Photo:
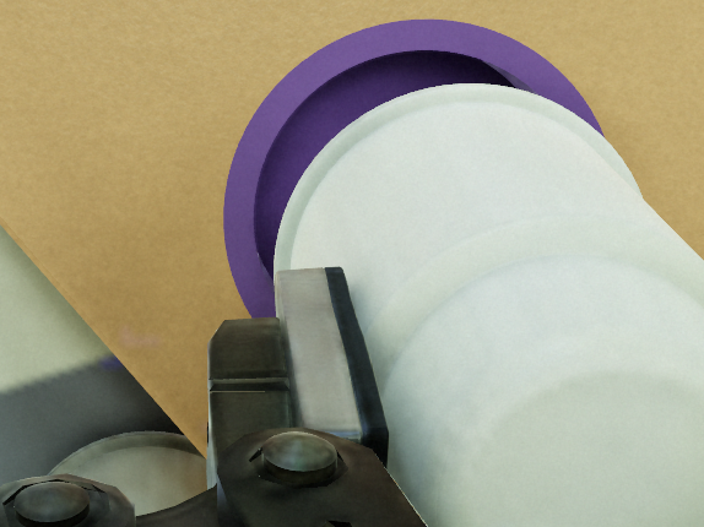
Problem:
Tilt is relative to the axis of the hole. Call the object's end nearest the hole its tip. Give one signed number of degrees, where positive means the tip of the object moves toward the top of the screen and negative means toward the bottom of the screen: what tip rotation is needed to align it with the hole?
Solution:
-5
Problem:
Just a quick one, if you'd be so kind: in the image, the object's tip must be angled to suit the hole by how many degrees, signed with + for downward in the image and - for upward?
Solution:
+5°
